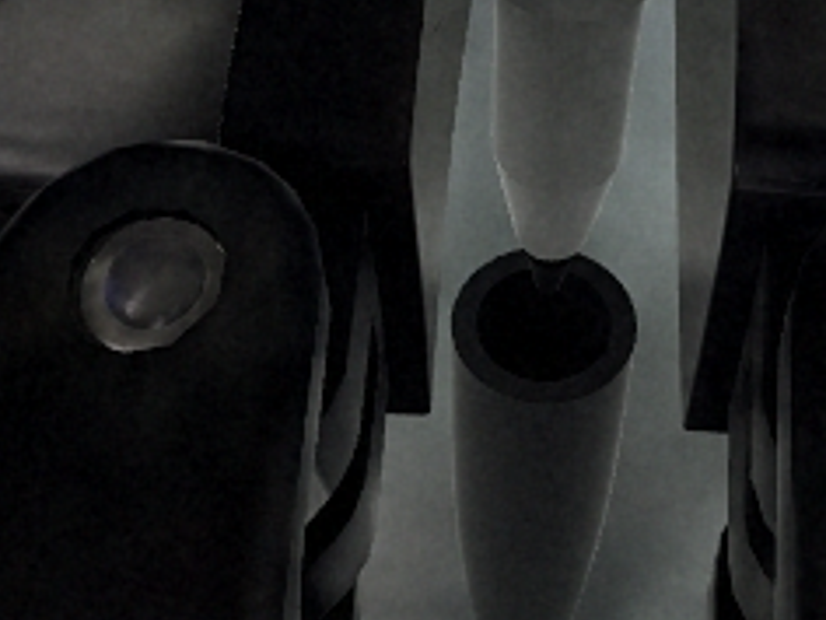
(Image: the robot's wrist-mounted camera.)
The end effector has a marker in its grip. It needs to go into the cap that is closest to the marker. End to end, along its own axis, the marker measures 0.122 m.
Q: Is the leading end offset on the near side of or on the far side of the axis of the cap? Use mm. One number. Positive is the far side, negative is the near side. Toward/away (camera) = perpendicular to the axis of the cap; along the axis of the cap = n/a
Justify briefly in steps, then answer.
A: Leading end at [547, 289], cap at [544, 323]
Gap along the axis ≈ 0.8 mm
Pushed straight in, it lands at [546, 296]
Its miss has a component of 27.1 px to the far side
Scale that way ≈ 11.98 px/mm
Offset = 27.1 / 11.98 = 2.3 mm
=> 2.3
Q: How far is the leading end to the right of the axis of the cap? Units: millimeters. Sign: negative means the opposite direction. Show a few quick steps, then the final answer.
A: Leading end at [547, 289], cap at [544, 323]
Gap along the axis ≈ 0.8 mm
Pushed straight in, it lands at [546, 296]
Its miss has a component of 0.7 px right
Scale that way ≈ 14.37 px/mm
Offset = 0.7 / 14.37 = 0.0 mm
=> 0.0
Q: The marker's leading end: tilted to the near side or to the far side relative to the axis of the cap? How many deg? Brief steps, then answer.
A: If it were straight, the marker would be seen about 35° from end-on
It's seen about 33° from end-on
Its tail end leans 35 - 33 = 2° to the near side, so its leading end points to the far side
=> 2° to the far side
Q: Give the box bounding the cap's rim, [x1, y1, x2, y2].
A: [476, 267, 611, 381]
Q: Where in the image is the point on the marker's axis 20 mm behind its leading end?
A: [560, 112]
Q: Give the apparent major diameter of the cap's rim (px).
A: 135
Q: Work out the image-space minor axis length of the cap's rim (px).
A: 113
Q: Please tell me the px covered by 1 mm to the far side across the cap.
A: 12.1
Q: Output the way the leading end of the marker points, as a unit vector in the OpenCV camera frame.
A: [-0.07, 0.66, 0.75]
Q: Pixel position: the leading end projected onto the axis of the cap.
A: [544, 316]
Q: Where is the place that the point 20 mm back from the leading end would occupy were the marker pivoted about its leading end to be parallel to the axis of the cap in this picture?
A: [561, 102]
